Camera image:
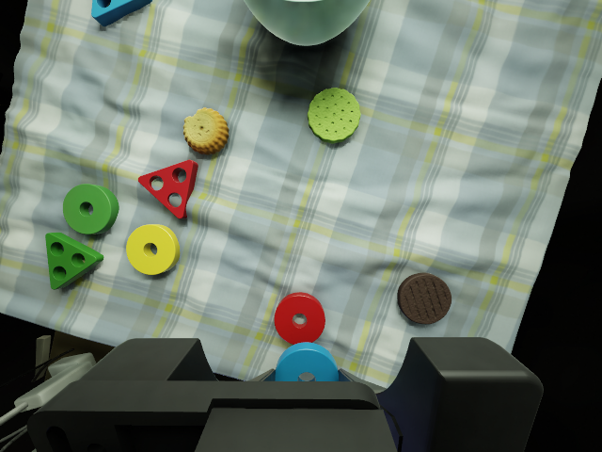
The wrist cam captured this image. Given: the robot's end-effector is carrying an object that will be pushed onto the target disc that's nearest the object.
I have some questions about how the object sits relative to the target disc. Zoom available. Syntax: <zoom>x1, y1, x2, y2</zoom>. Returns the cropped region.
<zoom>220, 302, 370, 452</zoom>
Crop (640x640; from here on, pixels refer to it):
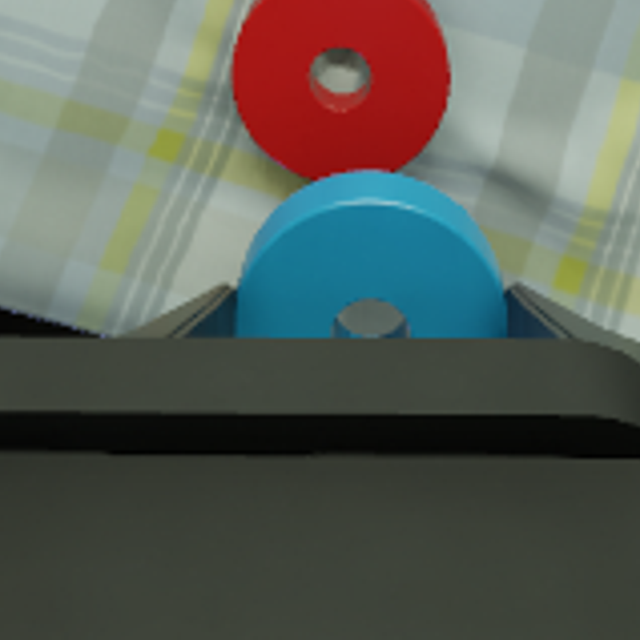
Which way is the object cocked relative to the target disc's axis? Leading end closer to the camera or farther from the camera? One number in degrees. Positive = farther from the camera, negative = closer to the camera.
1
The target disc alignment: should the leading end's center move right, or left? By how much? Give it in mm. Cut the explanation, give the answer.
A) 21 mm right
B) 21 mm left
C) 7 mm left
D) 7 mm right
C
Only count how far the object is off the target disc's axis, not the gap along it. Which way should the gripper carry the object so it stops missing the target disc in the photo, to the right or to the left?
It should carry it to the left.
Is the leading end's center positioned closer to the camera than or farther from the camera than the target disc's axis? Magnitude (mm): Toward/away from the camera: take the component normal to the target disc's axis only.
22 mm farther
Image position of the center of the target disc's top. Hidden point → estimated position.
(340, 78)
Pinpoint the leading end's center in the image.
(370, 299)
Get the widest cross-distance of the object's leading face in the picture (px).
267
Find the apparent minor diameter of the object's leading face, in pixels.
258
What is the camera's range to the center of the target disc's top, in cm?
18.8 cm
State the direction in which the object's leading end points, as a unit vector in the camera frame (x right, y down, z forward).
[0.02, -0.03, 1.00]
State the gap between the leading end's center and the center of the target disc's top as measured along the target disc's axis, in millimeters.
29
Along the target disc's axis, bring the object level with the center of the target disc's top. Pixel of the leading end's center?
(371, 185)
